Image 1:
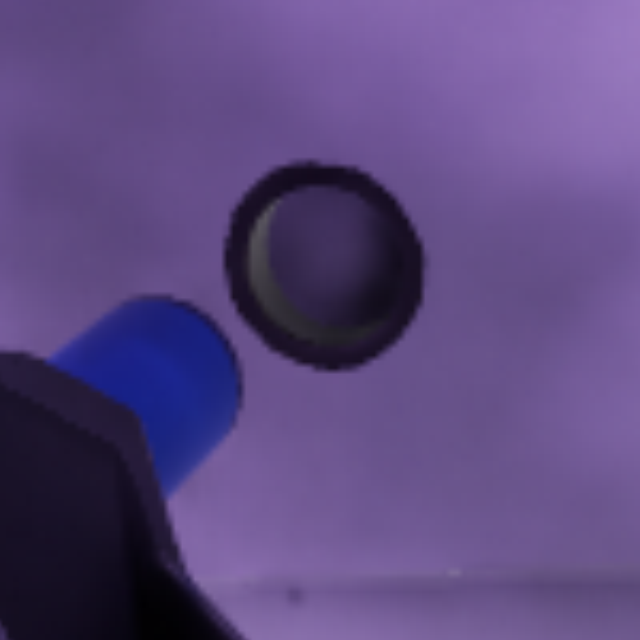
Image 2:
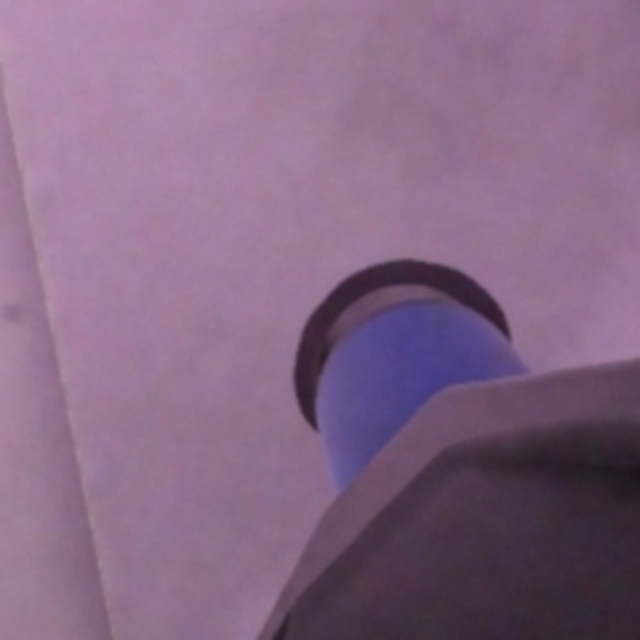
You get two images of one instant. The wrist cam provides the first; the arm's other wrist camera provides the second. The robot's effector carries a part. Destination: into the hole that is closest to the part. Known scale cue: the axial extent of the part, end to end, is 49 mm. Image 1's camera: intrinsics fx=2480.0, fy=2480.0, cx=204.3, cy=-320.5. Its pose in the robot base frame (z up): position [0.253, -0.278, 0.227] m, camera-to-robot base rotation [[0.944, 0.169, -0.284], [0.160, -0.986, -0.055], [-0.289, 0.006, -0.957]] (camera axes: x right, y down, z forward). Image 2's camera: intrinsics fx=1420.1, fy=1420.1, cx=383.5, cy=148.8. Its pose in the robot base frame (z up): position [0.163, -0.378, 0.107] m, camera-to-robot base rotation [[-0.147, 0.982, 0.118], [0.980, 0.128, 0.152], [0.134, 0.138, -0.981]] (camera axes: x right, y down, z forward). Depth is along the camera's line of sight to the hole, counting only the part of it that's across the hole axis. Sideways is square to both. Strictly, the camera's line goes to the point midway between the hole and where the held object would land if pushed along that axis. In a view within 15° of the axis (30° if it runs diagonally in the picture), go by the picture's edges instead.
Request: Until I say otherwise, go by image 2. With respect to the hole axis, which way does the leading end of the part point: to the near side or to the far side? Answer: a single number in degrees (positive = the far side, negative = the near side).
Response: 1
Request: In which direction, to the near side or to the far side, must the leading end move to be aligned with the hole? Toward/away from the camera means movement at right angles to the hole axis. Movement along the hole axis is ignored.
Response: far side
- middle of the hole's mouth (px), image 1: [324, 266]
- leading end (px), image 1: [162, 378]
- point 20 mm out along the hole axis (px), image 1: [274, 313]
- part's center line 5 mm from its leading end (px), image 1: [145, 394]
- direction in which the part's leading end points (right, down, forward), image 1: [0.31, -0.02, 0.95]
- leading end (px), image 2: [420, 400]
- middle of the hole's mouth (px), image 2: [404, 368]
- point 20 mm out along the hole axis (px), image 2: [438, 435]
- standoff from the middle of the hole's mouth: 3.3 cm
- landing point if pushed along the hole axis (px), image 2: [367, 297]
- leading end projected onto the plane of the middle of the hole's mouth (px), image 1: [256, 294]
